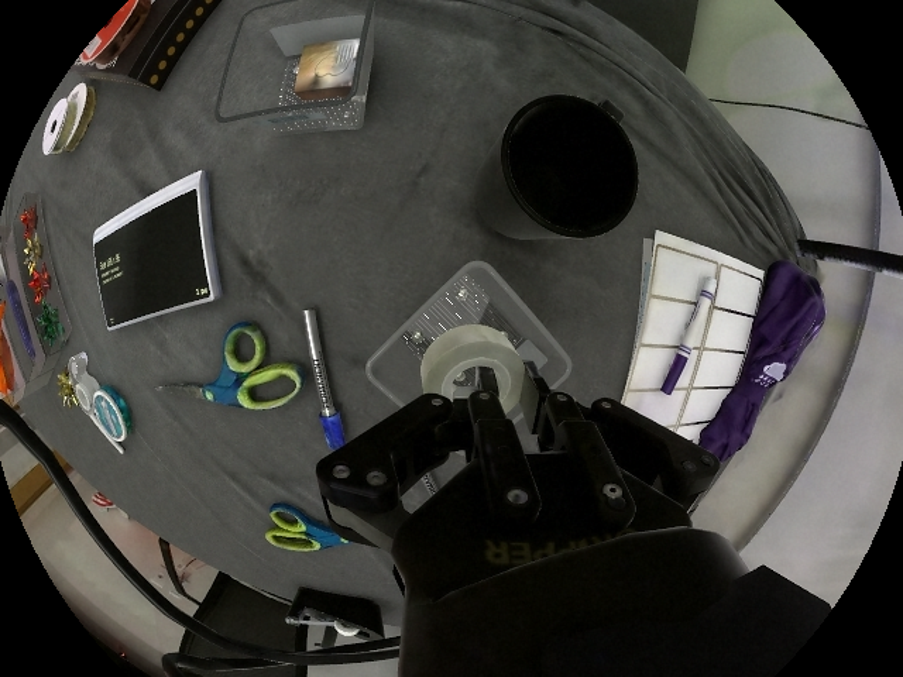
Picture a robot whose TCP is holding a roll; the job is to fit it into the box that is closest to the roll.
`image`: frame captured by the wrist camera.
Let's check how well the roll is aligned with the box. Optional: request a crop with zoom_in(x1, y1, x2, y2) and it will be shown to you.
zoom_in(280, 200, 650, 570)
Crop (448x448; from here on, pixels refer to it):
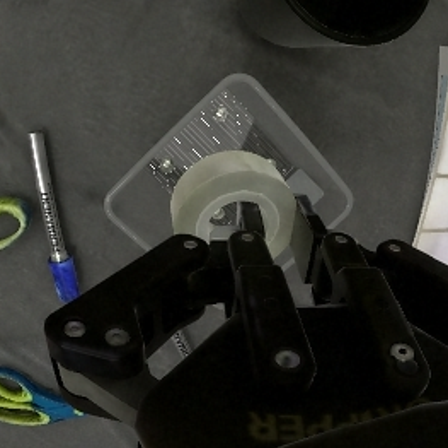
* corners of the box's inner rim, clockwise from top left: (103, 206), (240, 72), (353, 203), (228, 311)
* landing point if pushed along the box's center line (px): (226, 188)
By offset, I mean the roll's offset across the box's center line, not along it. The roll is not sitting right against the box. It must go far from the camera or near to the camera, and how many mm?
Far from the camera, by 11.0 mm.
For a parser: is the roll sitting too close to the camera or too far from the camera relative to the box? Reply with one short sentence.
It is too close to the camera.
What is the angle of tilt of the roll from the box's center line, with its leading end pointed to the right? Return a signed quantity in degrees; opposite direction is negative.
-0.1
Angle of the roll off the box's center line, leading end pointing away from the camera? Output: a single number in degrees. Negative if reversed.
-10.5
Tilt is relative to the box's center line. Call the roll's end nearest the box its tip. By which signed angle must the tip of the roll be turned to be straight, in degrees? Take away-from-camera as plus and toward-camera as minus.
+10.5°
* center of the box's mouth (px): (234, 206)
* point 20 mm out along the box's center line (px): (240, 223)
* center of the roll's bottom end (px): (231, 202)
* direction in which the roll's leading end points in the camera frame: [-0.14, -0.45, 0.88]
